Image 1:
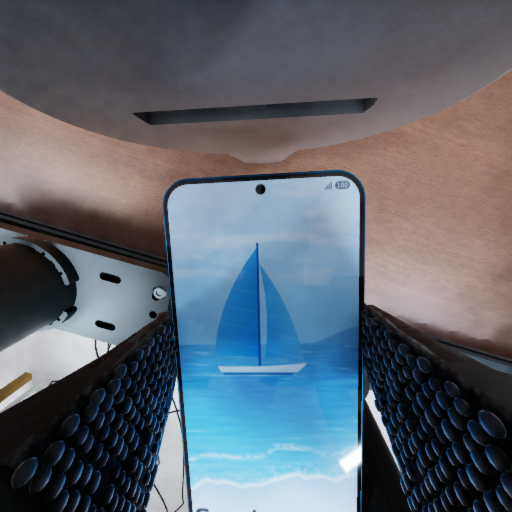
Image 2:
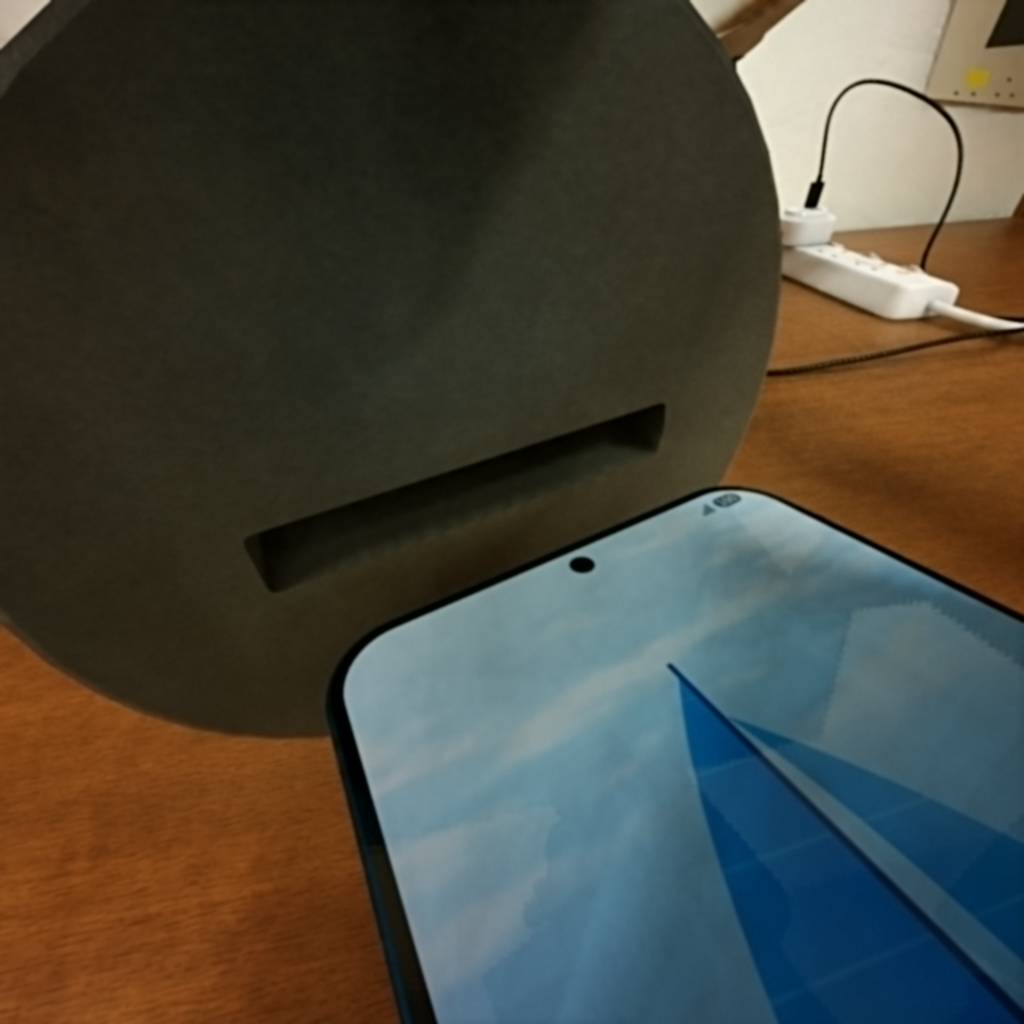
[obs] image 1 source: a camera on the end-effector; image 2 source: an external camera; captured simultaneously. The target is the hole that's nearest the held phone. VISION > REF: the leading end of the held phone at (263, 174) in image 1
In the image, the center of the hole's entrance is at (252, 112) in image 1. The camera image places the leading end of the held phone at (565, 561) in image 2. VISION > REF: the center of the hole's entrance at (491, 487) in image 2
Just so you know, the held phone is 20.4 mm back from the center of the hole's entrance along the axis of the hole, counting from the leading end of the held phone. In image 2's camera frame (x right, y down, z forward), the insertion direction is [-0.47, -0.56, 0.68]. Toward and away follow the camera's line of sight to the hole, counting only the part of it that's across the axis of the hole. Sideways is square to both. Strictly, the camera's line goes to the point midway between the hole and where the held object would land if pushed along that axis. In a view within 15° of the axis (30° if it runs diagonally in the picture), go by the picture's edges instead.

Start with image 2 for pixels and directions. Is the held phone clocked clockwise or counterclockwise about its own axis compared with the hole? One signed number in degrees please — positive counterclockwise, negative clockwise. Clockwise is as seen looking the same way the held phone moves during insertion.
-1

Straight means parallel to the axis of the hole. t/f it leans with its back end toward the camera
true

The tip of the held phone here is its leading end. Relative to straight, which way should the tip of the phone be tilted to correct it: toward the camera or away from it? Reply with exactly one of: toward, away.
toward

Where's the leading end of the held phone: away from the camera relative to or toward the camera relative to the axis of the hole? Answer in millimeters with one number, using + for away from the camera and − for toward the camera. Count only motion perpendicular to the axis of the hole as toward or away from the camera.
4
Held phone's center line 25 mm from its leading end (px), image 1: (264, 240)
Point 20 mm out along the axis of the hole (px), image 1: (254, 173)
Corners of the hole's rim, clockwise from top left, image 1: (130, 112), (381, 97), (365, 112), (150, 125)
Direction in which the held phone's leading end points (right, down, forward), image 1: [-0.03, -0.99, -0.11]
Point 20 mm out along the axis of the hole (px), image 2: (547, 555)
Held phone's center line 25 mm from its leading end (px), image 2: (678, 673)
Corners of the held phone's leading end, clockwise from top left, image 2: (361, 623), (716, 480), (709, 518), (376, 663)
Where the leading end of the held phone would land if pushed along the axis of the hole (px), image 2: (506, 493)
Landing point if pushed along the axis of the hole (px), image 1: (261, 115)
